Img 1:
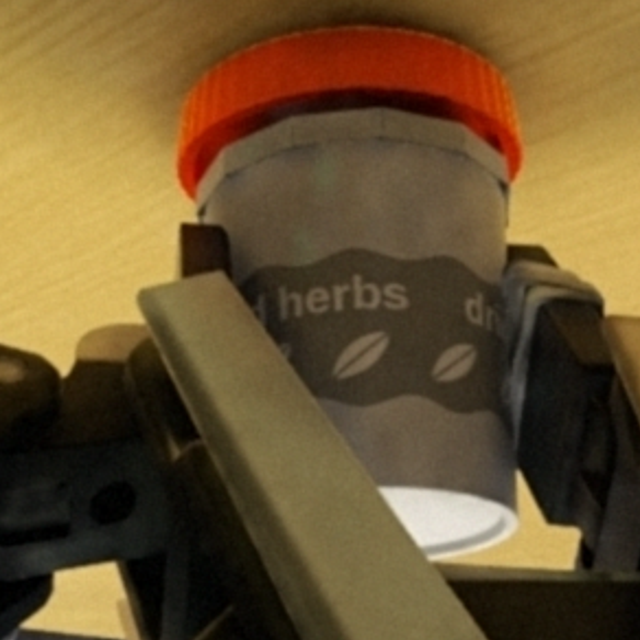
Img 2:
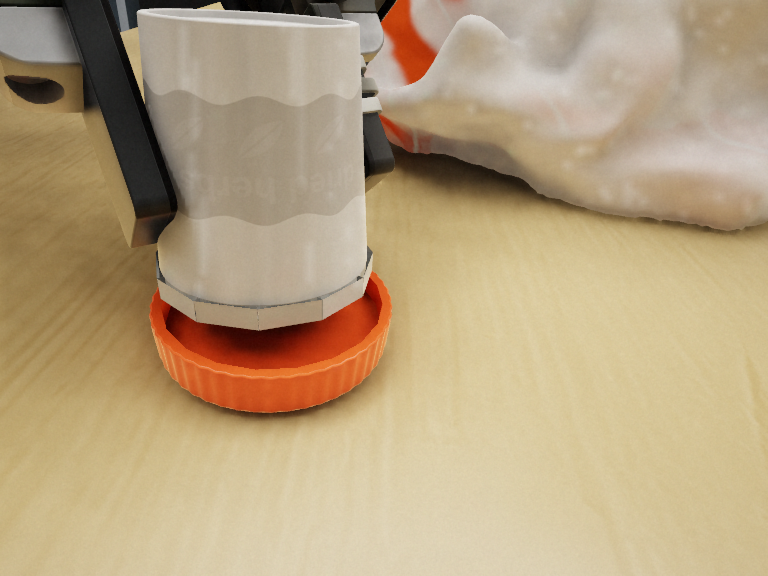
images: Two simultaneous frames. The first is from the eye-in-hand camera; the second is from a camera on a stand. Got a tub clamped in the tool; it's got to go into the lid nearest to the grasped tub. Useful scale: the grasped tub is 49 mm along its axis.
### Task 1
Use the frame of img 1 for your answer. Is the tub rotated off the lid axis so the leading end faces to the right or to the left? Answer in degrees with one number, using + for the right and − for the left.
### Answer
-1

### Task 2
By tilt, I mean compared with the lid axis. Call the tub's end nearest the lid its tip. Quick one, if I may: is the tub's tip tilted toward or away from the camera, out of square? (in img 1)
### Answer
Away

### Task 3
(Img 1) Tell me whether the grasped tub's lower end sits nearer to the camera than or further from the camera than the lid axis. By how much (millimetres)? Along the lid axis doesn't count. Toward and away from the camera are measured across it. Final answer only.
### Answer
3.3 mm nearer

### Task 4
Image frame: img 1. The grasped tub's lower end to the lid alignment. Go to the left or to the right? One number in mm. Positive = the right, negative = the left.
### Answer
-0.5
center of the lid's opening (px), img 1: (346, 174)
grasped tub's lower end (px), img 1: (350, 193)
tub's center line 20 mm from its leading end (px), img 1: (358, 318)
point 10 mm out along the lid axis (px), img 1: (348, 234)
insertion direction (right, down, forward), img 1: [0.03, -0.90, 0.43]
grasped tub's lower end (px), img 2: (268, 270)
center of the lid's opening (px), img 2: (276, 296)
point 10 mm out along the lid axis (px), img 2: (275, 257)
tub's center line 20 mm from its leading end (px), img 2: (263, 182)
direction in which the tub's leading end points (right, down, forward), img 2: [-0.06, 0.86, 0.50]
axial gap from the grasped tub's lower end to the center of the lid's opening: 4.9 mm
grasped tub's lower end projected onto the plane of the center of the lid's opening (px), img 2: (269, 289)
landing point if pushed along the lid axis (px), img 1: (349, 164)

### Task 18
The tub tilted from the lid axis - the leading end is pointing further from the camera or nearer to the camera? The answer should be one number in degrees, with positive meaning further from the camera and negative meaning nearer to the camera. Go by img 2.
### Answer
-4
